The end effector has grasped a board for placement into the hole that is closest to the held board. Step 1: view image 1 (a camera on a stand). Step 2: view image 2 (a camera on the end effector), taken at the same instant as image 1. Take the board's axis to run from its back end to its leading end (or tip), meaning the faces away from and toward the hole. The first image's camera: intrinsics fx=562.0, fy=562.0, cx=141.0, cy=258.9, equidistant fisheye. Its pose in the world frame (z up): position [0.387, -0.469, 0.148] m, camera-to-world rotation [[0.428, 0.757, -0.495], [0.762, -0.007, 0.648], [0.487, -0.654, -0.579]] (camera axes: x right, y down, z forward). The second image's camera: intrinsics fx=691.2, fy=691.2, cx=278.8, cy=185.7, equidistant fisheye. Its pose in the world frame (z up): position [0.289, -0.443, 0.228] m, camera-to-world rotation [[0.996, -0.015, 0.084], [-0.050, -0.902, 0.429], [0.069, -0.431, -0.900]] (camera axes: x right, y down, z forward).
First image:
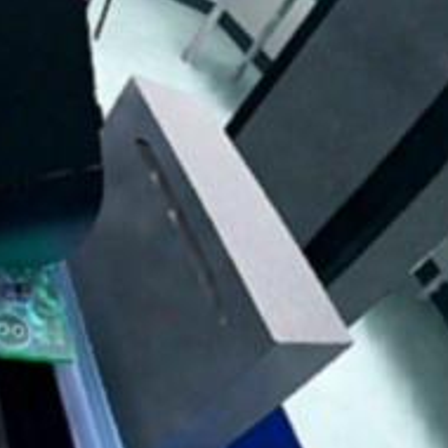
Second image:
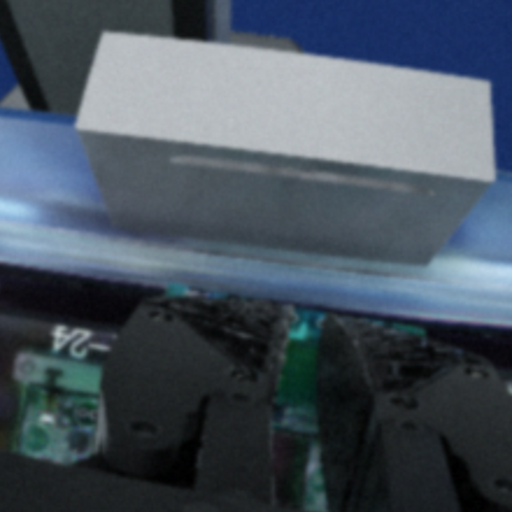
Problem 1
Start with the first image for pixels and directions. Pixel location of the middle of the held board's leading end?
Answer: (54, 245)

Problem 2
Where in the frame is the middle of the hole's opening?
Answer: (177, 215)

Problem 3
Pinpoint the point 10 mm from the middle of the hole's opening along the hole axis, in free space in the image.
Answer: (146, 209)

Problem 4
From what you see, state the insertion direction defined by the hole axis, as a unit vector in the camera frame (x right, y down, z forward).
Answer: [0.82, 0.11, 0.56]

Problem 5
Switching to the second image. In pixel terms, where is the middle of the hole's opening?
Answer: (304, 174)

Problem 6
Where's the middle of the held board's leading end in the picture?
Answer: (297, 307)

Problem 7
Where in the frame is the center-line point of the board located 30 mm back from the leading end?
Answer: (276, 424)

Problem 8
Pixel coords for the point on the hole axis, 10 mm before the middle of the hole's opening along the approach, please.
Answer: (300, 210)

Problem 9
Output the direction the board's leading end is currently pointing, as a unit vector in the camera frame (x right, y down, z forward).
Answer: [0.17, -0.88, 0.45]

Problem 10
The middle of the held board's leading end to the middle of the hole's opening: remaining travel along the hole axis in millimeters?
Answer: 29.8 mm

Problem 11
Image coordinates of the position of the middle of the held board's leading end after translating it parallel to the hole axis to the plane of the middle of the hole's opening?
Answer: (307, 199)

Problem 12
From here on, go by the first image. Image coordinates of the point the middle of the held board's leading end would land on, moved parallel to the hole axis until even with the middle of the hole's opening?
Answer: (152, 258)

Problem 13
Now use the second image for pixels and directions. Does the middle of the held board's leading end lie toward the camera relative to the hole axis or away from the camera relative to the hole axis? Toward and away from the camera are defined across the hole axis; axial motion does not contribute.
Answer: Away

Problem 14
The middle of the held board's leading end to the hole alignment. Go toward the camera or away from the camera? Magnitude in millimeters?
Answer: Toward, 14.7 mm

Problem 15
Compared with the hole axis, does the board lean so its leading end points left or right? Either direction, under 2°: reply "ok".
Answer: Right

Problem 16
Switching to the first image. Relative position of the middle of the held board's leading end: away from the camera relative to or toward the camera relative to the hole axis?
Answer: Away

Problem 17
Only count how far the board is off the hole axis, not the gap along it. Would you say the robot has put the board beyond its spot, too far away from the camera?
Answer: Yes
